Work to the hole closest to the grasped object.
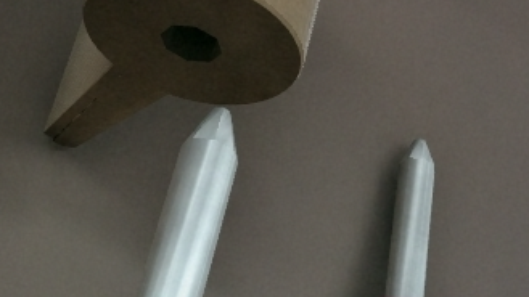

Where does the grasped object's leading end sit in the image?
(221, 110)
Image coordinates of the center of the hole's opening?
(191, 44)
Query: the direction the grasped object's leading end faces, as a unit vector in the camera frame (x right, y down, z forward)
[0.23, -0.86, 0.46]
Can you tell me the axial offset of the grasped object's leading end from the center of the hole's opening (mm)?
8
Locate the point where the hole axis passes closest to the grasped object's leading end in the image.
(175, 97)
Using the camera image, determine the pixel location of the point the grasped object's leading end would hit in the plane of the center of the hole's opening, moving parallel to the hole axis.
(236, 57)
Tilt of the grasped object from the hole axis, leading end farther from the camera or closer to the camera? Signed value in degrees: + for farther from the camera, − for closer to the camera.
5.3
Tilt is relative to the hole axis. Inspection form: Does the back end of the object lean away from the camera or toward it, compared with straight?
The back end leans 5.3° toward the camera.
